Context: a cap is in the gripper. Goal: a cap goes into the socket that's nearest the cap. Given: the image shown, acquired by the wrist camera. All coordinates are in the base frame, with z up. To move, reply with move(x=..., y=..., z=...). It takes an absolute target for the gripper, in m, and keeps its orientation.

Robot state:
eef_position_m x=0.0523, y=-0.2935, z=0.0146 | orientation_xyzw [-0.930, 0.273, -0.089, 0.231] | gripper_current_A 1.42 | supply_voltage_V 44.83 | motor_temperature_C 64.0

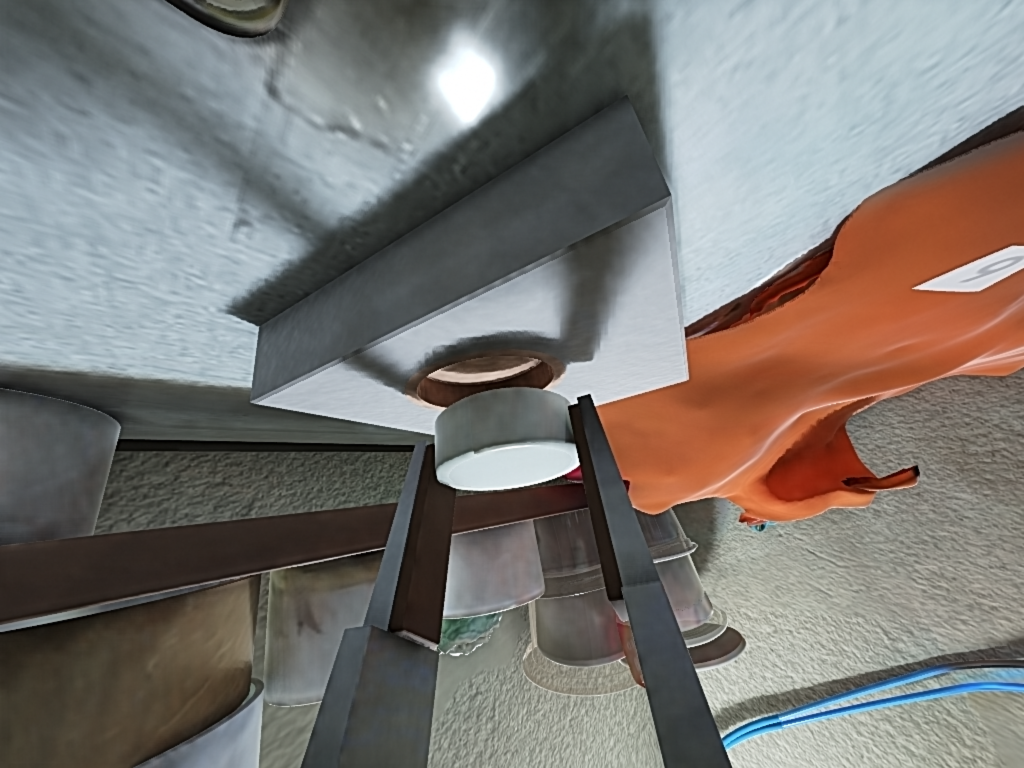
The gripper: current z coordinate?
0.0146
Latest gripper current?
1.42 A
